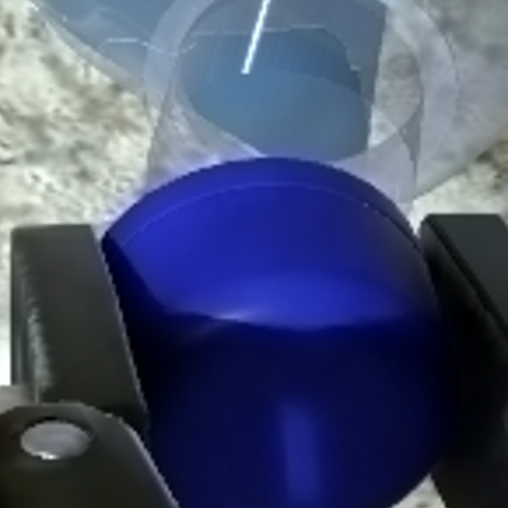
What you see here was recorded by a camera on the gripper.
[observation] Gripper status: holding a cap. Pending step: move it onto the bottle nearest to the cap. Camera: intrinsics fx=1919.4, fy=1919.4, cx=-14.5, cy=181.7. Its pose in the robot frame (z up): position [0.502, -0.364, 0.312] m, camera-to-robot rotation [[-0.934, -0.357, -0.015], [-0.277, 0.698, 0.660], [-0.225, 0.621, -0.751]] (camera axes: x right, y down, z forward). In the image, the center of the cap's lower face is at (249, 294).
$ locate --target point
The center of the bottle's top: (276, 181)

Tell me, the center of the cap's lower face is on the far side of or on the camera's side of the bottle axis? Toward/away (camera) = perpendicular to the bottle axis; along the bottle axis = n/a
far side
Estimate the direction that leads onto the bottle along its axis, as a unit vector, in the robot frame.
[0.00, 0.00, -1.00]
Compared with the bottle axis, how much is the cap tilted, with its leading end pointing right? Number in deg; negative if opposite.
-15
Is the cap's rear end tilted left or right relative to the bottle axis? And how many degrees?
15° right
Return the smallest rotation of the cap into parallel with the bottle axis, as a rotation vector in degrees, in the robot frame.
[-7, 14, 0]
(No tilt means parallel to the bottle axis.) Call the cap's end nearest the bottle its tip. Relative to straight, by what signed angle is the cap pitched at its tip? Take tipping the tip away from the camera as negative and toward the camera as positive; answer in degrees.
-4°
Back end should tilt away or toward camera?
away
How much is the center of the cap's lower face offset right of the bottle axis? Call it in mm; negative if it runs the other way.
-1
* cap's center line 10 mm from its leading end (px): (267, 369)
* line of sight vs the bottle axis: 39°
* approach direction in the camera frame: [0.23, -0.62, 0.75]
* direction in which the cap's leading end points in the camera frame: [-0.04, -0.59, 0.80]
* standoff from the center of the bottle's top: 12 mm
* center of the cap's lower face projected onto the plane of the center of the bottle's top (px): (265, 208)
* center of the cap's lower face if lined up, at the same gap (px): (260, 267)
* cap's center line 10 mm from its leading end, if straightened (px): (235, 371)
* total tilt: 16°
